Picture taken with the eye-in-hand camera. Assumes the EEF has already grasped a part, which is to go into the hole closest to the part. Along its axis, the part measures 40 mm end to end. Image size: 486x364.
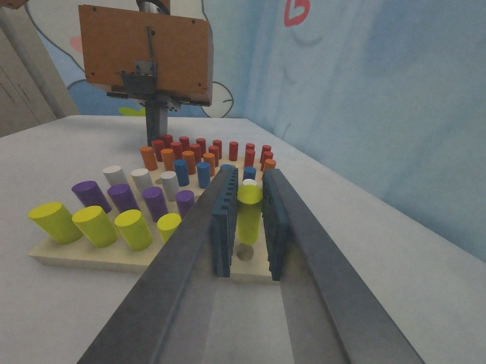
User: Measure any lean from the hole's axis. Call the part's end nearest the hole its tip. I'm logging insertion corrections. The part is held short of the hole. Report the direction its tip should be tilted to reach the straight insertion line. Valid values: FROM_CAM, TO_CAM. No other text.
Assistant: TO_CAM
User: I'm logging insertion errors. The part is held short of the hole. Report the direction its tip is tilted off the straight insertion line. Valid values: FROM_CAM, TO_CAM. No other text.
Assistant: FROM_CAM
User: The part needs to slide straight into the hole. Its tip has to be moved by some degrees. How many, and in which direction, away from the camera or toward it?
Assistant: 6 degrees, toward the camera.
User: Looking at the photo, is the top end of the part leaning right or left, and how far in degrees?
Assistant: Left, 5°
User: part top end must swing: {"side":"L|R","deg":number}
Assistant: {"side":"R","deg":5}
